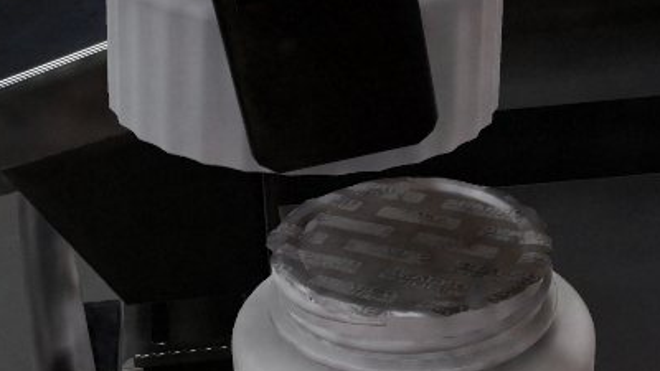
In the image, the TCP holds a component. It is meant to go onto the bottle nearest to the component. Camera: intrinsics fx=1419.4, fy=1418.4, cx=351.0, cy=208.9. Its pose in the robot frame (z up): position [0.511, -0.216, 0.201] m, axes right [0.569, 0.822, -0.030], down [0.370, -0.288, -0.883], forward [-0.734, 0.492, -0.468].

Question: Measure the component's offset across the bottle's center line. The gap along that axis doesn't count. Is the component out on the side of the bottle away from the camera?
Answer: No
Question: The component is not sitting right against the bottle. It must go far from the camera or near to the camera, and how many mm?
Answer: Far from the camera, by 1.4 mm.
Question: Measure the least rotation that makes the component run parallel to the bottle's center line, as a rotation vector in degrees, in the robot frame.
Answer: [3, -1, 0]
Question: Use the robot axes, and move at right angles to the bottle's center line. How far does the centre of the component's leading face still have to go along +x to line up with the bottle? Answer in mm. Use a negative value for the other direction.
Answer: +6.6
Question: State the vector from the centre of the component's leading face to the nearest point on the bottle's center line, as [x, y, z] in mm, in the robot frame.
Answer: [6.6, 12.2, 0.0]
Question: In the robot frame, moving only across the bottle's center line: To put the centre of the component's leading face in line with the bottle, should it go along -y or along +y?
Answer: +y
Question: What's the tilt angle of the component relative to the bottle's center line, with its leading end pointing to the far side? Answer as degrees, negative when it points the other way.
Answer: -1
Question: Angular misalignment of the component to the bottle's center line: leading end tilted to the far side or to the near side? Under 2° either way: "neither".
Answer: neither
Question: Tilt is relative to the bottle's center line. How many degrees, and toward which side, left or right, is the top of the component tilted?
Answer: 3 degrees, right
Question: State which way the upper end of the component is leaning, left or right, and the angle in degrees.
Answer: Right, 3 degrees
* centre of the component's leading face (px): [304, 93]
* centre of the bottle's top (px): [409, 238]
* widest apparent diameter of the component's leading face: 389 px
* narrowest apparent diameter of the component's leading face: 148 px
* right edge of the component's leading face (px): [497, 97]
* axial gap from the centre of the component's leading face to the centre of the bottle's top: 23.4 mm
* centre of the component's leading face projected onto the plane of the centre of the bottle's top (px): [311, 246]
